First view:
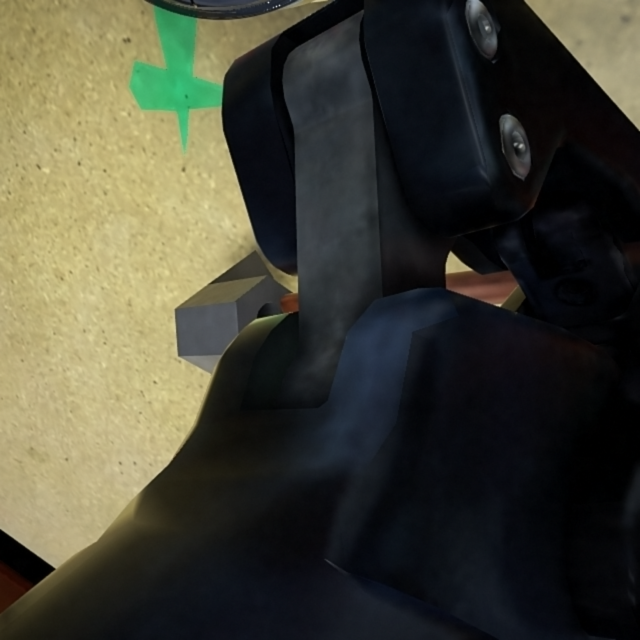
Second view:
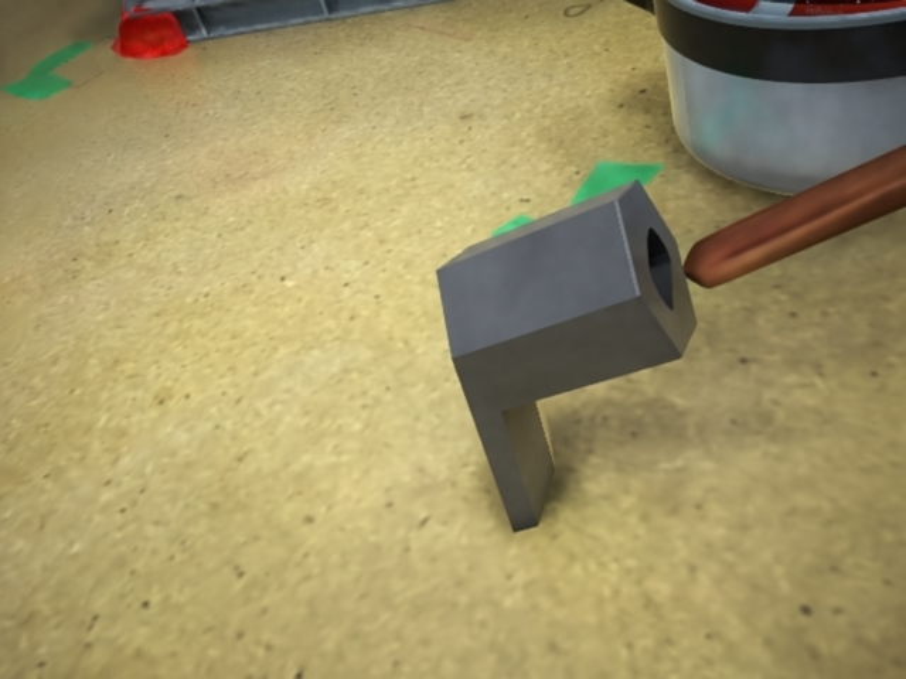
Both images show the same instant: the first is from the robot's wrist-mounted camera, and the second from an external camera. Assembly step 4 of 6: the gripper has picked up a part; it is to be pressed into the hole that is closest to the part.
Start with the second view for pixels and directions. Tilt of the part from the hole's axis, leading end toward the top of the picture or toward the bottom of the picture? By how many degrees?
5 degrees down

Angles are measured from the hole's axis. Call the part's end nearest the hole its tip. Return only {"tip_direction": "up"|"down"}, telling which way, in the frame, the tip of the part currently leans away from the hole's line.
{"tip_direction": "down"}
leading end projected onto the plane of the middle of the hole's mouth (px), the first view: (280, 310)
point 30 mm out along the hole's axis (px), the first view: (329, 321)

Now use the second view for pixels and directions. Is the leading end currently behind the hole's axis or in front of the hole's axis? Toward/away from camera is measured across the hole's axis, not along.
behind

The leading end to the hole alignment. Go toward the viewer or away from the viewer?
toward

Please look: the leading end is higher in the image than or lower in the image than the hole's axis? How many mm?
2.9 mm lower

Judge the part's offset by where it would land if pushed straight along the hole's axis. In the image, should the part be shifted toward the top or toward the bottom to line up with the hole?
Toward the top
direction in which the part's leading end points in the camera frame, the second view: [-0.78, 0.37, 0.50]
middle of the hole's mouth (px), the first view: (272, 325)
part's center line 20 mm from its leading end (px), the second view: (781, 229)

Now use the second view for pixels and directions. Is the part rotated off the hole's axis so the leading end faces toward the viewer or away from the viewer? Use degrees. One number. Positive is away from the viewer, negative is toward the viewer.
1
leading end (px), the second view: (685, 272)
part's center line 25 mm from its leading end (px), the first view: (326, 305)
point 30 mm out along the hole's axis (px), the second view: (816, 211)
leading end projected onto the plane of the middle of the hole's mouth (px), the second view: (673, 276)
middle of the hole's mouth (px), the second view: (660, 265)
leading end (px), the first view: (284, 309)

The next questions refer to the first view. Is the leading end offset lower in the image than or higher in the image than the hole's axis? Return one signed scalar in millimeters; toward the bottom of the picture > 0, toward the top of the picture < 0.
-5.5
